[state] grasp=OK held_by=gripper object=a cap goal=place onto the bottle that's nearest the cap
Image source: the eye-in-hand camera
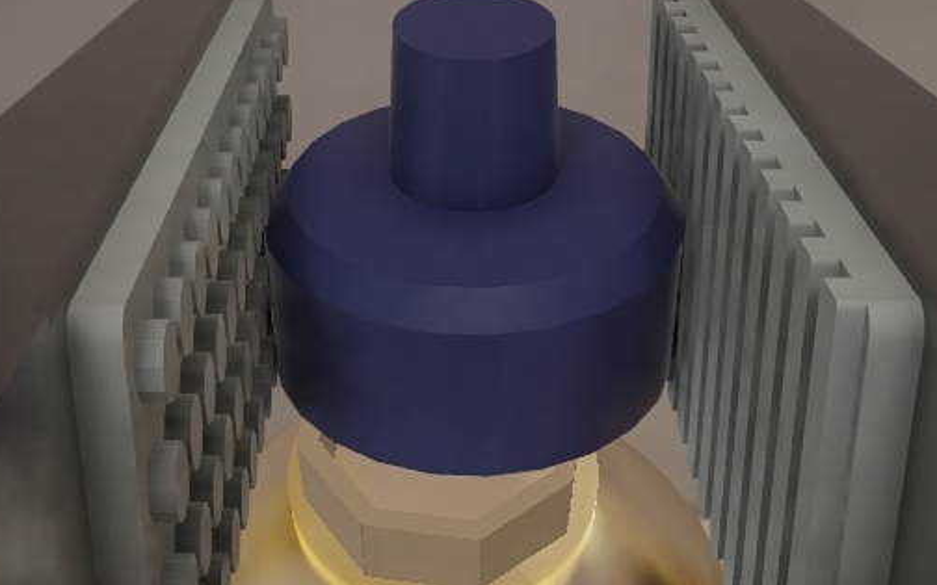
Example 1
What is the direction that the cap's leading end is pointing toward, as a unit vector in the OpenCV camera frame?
[0.00, 0.79, 0.61]
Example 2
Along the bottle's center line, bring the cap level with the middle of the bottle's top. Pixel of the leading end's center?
x=472, y=412
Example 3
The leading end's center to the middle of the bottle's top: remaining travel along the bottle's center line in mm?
7.3 mm
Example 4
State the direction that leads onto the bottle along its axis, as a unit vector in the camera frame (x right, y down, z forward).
[-0.01, 0.59, 0.81]
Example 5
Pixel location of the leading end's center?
x=473, y=346
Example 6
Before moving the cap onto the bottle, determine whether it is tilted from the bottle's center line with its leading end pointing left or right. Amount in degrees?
0°
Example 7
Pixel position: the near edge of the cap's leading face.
x=474, y=477
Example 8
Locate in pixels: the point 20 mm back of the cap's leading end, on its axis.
x=474, y=57
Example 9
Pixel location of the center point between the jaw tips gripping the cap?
x=470, y=153
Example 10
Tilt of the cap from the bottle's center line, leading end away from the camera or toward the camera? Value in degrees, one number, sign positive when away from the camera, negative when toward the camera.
-16
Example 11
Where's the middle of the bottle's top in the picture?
x=444, y=415
